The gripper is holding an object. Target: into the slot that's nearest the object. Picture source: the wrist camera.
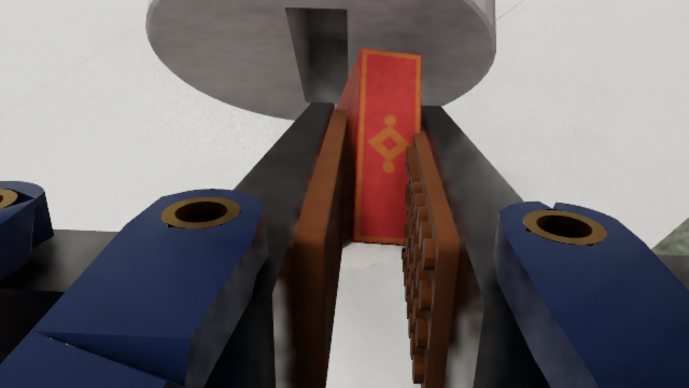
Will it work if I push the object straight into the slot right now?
Not yet. Twist the object 10° anticlockwise, as seen from its back end. Shift the object 9.5 mm to the left and 10.0 mm away from the viewer. Then guide it straight in.
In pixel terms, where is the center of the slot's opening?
(322, 64)
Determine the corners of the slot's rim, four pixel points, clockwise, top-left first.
(284, 7), (347, 9), (348, 104), (305, 102)
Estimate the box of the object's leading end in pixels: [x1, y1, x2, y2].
[325, 46, 422, 136]
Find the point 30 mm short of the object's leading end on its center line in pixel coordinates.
(359, 248)
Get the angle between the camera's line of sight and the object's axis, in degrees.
67°
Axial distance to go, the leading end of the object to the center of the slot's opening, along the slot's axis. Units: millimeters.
12.5 mm
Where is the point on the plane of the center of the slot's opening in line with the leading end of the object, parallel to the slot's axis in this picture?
(367, 44)
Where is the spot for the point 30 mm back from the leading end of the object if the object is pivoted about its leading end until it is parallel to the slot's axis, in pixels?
(359, 247)
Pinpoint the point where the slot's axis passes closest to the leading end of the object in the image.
(319, 116)
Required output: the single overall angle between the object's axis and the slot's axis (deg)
1°
